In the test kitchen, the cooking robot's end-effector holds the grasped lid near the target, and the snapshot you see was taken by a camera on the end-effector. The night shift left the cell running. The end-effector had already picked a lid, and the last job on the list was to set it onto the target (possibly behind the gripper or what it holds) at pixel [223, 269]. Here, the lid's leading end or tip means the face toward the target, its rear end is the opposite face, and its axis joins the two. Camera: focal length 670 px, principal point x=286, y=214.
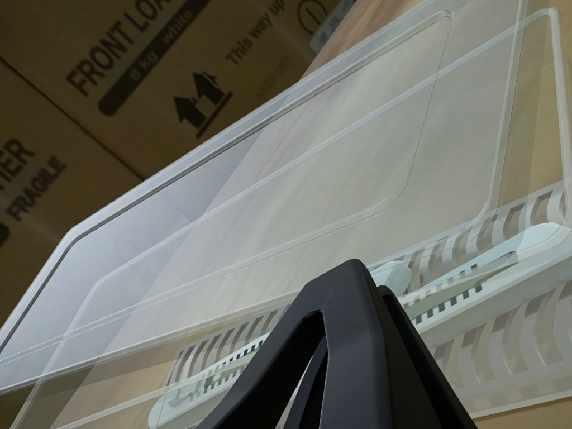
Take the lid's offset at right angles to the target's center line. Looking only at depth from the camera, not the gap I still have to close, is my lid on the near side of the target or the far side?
It's on the near side.
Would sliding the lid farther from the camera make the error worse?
No
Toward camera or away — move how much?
7.0 mm away from the camera.
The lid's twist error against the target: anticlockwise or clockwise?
The twist error is clockwise.
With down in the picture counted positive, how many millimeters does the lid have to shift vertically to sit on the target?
-2.5 mm
